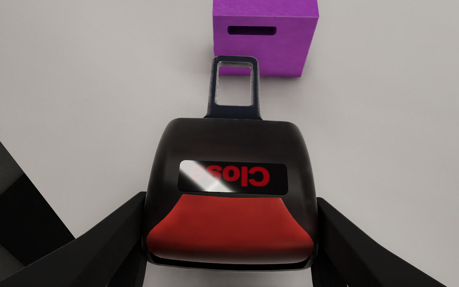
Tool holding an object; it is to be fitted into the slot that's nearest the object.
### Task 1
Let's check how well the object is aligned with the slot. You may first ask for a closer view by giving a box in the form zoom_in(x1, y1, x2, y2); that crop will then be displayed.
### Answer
zoom_in(70, 0, 340, 270)
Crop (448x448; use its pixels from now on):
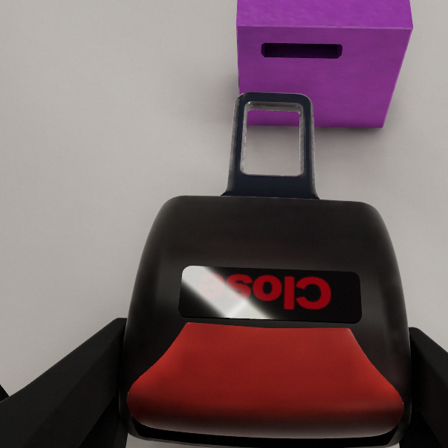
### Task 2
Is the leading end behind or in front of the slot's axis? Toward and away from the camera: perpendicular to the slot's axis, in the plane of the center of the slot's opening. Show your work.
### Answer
Leading end at (274, 95), slot at (301, 50)
Gap along the axis ≈ 19.5 mm
Pushed straight in, it lands at (274, 38)
Its miss has a component of 12.5 px toward the viewer
Scale that way ≈ 2.7 px/mm
Offset = 12.5 / 2.7 = 4.6 mm
Answer: In front
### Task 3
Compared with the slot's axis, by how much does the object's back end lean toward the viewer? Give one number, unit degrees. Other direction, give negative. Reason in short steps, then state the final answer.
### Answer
If it were straight, the object would be seen about 50° from end-on
It's seen about 41° from end-on
Its back end leans 50 - 41 = 9° toward the viewer, so its leading end points away from the viewer
Answer: 9
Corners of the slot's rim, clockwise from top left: (261, 42), (343, 44), (340, 58), (261, 57)
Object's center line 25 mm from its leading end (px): (271, 168)
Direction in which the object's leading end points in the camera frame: [0.03, -0.81, 0.58]
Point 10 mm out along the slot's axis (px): (302, 78)
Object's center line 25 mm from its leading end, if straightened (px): (273, 178)
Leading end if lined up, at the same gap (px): (302, 106)
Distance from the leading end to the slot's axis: 8.7 mm
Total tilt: 9°
